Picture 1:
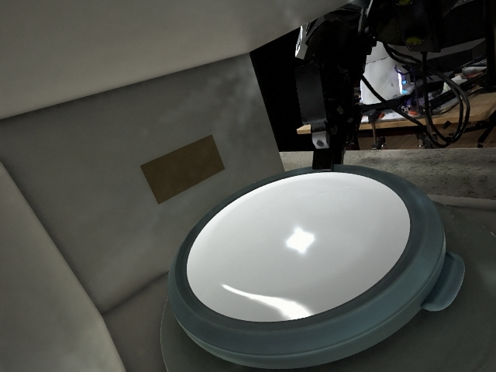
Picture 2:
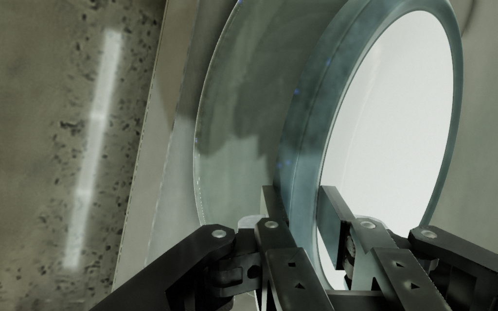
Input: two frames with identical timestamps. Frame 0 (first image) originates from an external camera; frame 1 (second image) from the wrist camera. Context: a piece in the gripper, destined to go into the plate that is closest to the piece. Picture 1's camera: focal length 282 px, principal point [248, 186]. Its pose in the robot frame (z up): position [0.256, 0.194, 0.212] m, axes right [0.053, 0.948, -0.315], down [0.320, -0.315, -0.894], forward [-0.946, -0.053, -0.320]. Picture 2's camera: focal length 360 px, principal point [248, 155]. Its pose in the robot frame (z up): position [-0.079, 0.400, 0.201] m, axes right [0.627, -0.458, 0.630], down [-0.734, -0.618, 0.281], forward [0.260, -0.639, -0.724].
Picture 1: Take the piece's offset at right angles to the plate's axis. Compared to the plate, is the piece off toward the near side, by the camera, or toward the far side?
Toward the far side, 6.1 mm.

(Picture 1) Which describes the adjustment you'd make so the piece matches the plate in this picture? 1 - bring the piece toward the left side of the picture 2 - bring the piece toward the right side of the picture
2

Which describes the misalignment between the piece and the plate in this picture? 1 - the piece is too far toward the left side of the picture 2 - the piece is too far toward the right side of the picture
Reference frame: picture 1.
1

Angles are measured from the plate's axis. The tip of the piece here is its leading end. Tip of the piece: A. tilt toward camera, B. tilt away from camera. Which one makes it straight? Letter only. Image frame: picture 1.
A

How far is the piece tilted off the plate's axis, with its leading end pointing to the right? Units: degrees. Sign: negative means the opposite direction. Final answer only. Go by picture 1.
1
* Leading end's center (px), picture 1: [295, 239]
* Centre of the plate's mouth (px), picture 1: [311, 260]
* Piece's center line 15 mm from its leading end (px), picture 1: [290, 225]
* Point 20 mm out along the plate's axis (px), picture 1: [305, 240]
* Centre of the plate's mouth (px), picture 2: [358, 129]
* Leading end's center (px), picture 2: [381, 150]
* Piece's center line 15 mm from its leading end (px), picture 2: [403, 155]
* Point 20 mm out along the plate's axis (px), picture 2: [384, 136]
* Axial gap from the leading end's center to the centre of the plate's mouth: 20.2 mm
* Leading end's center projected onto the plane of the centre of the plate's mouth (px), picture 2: [356, 142]
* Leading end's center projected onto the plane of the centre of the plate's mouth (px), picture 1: [301, 258]
